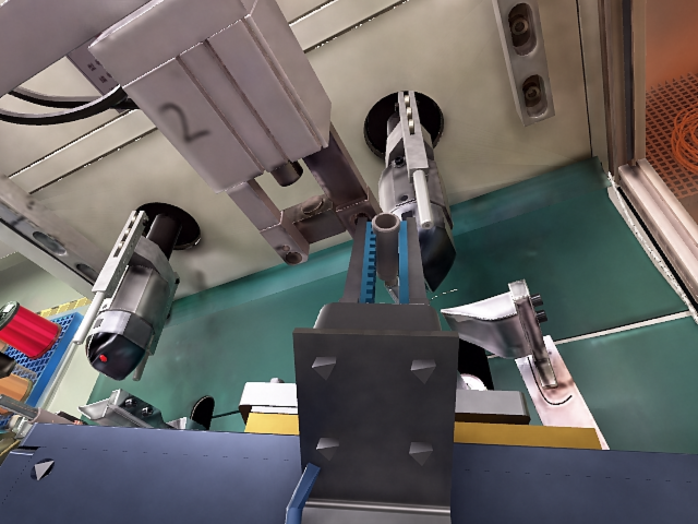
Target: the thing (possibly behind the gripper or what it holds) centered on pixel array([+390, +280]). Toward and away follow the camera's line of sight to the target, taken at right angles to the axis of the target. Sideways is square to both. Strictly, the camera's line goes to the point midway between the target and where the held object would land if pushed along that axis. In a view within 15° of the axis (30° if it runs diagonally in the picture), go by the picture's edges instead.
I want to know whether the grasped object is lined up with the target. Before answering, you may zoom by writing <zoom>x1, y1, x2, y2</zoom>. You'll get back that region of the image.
<zoom>310, 200, 420, 310</zoom>
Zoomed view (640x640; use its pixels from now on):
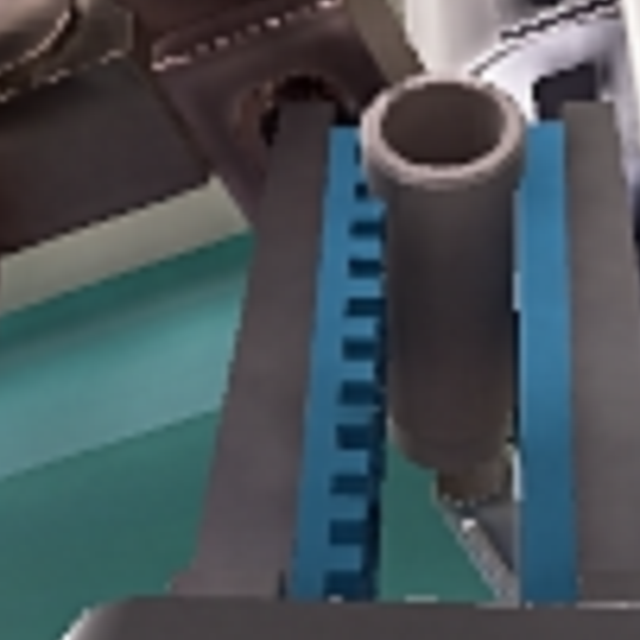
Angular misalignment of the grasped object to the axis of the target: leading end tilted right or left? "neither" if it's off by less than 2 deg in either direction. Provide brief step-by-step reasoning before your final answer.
Leading end at (449, 425)
30 mm back along its center line: (443, 129)
If it were straight, that would be at (279, 157)
The difference has a component of 152.6 px right
At about 15.13 px/mm, that's 152.6 / 15.13 = 10.1 mm
Its back end leans asin(10.1 / 30) = 20° that way, so its leading end points left
=> left
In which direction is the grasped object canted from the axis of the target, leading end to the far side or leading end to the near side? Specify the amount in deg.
far side, 9 deg
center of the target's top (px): (471, 469)
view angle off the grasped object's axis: 40 deg
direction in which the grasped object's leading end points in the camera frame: [0.08, 0.67, 0.74]
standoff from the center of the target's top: 4.6 mm
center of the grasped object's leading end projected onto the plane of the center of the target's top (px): (473, 461)
